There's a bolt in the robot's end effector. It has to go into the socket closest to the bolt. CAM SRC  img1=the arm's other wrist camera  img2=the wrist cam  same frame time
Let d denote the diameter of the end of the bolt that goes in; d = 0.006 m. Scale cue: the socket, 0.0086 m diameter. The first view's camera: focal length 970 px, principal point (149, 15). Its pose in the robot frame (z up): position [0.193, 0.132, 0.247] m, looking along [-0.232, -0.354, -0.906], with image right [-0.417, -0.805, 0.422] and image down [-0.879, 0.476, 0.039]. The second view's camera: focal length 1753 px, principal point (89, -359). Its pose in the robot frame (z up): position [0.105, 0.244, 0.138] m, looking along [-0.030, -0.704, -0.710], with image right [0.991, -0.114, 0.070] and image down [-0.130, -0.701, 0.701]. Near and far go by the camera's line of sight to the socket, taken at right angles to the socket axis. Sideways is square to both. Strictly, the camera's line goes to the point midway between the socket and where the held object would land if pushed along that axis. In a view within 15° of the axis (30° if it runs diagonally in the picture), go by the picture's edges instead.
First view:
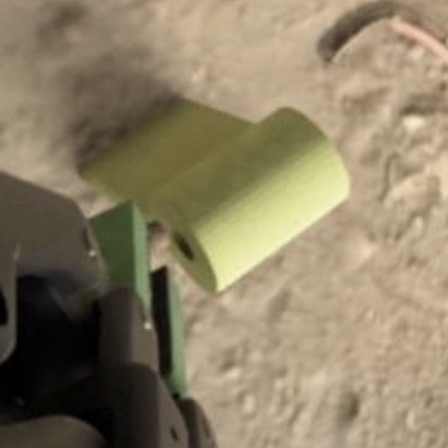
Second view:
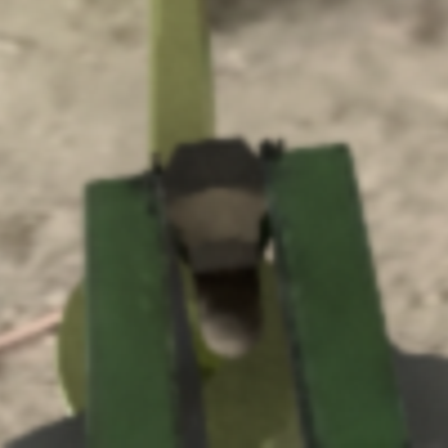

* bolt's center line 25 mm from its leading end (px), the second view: (215, 188)
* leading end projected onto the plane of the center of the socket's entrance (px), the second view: (233, 339)
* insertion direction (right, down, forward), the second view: [0.11, 0.70, 0.70]

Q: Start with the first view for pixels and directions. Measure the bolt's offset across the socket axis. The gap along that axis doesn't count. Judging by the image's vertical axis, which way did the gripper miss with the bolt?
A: Up
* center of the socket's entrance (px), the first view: (182, 244)

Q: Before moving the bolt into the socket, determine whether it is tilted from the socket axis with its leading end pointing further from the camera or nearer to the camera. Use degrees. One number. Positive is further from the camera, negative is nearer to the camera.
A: -3
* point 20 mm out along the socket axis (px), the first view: (104, 299)
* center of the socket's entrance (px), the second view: (181, 344)
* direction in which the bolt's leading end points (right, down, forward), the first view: [0.83, -0.47, 0.31]
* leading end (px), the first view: (163, 231)
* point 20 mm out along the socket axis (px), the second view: (163, 248)
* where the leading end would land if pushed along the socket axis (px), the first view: (172, 224)
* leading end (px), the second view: (232, 328)
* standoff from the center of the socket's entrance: 2.5 mm
